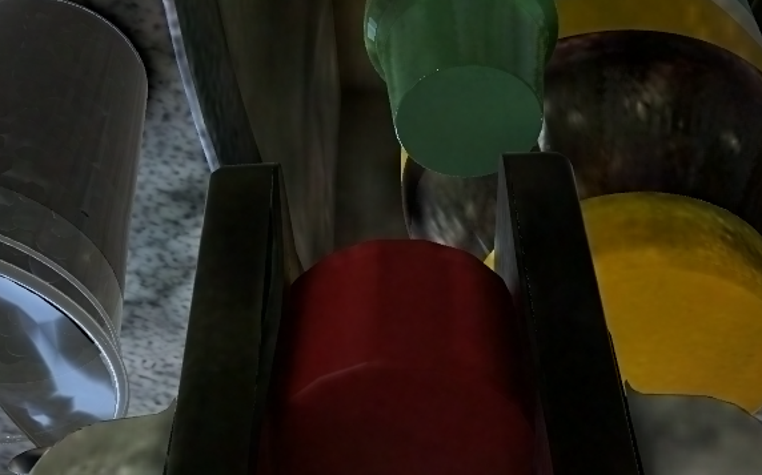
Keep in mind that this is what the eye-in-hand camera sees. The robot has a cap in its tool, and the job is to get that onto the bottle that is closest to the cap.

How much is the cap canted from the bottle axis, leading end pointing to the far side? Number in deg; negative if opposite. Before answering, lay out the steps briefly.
Leading end at [398, 329]
10 mm back along its center line: [400, 413]
If it were straight, that would be at [397, 419]
The difference has a component of 5.0 px to the near side
At about 6.72 px/mm, that's 5.0 / 6.72 = 0.7 mm
Its rear end leans asin(0.7 / 10) = 4° that way, so its leading end points to the far side
So: 4
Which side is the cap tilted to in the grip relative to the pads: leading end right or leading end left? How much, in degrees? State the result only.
0°
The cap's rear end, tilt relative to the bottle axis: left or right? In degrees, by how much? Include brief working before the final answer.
Leading end at [398, 329]
10 mm back along its center line: [400, 413]
If it were straight, that would be at [397, 419]
The difference has a component of 2.9 px right
At about 11.48 px/mm, that's 2.9 / 11.48 = 0.3 mm
Its rear end leans asin(0.3 / 10) = 2° that way, so its leading end points left
So: right, 2°
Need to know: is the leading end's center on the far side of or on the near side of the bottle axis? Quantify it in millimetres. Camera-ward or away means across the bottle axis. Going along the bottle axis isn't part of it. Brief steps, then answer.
Leading end at [398, 329], bottle at [468, 123]
Gap along the axis ≈ 32.9 mm
Pushed straight on, it lands at [398, 108]
Its miss has a component of 17.6 px to the near side
Scale that way ≈ 6.53 px/mm
Offset = 17.6 / 6.53 = 2.7 mm
So: near side, 2.7 mm
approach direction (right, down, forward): [0.01, -0.67, 0.75]
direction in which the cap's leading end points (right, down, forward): [-0.01, -0.61, 0.80]
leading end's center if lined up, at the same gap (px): [485, 344]
